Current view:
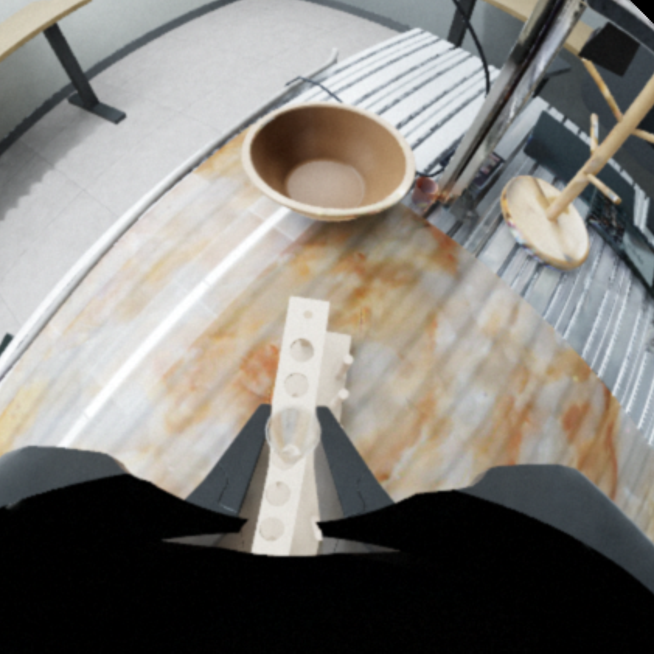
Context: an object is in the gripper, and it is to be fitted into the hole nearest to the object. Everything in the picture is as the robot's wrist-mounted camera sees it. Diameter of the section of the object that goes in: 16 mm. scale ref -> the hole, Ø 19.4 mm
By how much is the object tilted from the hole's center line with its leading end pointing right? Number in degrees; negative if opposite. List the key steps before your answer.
Leading end at (290, 454)
50 mm back along its center line: (290, 451)
If it were straight, that would be at (289, 455)
The difference has a component of 0.8 px right
At about 1.58 px/mm, that's 0.8 / 1.58 = 0.5 mm
Its back end leans asin(0.5 / 50) = 1° that way, so its leading end points left
Answer: -1

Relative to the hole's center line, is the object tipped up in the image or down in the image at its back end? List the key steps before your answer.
Leading end at (290, 454)
50 mm back along its center line: (290, 451)
If it were straight, that would be at (289, 455)
The difference has a component of 4.5 px up in the image
At about 1.58 px/mm, that's 4.5 / 1.58 = 2.8 mm
Its back end leans asin(2.8 / 50) = 3° that way, so its leading end points down in the image
Answer: up

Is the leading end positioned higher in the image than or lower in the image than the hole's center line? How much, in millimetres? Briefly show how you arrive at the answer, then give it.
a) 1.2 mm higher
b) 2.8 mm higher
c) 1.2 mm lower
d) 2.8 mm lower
Leading end at (290, 454), hole at (284, 457)
Gap along the axis ≈ 1.5 mm
Pushed straight in, it lands at (290, 454)
Its miss has a component of 3.6 px up in the image
Scale that way ≈ 1.29 px/mm
Offset = 3.6 / 1.29 = 2.8 mm
Answer: b
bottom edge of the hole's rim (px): (284, 470)
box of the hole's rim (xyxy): [272, 445, 297, 470]
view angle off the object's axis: 2 deg
